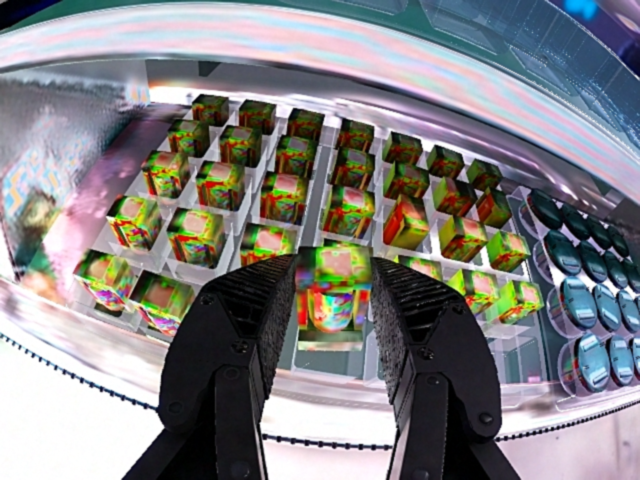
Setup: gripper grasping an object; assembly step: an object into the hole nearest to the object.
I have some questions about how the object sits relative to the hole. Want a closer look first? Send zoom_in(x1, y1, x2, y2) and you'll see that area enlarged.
zoom_in(220, 270, 430, 480)
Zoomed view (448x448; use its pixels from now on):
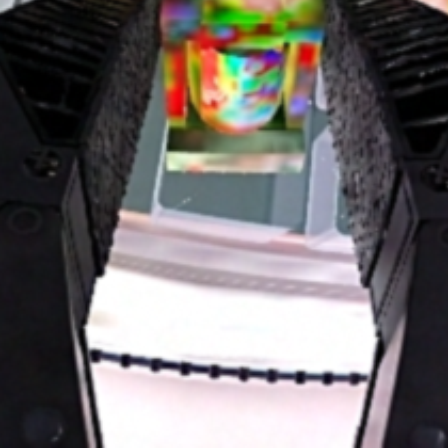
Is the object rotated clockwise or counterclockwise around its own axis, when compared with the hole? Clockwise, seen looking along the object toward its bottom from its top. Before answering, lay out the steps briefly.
Across its bottom, its midline runs from (183, 120) to (282, 122)
Matched to the hole, that would run from (184, 116) to (282, 126)
So it's rolled about 6° counterclockwise
So: Counterclockwise
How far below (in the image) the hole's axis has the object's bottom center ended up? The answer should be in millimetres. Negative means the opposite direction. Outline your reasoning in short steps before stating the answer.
Bottom at (233, 121), hole at (239, 149)
Gap along the axis ≈ 7.7 mm
Pushed straight in, it lands at (227, 131)
Its miss has a component of 17.4 px up in the image
Scale that way ≈ 3.46 px/mm
Offset = 17.4 / 3.46 = 5.0 mm
So: -5.0
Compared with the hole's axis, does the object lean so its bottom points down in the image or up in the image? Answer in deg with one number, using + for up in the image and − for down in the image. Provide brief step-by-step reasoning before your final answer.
Bottom at (233, 121)
30 mm back along its center line: (238, 51)
If it were straight, that would be at (260, 77)
The difference has a component of 26.1 px up in the image
At about 4.04 px/mm, that's 26.1 / 4.04 = 6.5 mm
Its top leans asin(6.5 / 30) = 13° that way, so its bottom points down in the image
So: -13
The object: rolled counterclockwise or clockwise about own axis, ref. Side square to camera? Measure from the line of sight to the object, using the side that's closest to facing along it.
Counterclockwise
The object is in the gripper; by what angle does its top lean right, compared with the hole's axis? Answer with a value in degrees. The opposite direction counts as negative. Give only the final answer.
-9
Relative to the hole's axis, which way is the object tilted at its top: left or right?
Left
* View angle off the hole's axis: 21 degrees
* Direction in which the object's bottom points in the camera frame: [-0.01, 0.75, 0.66]
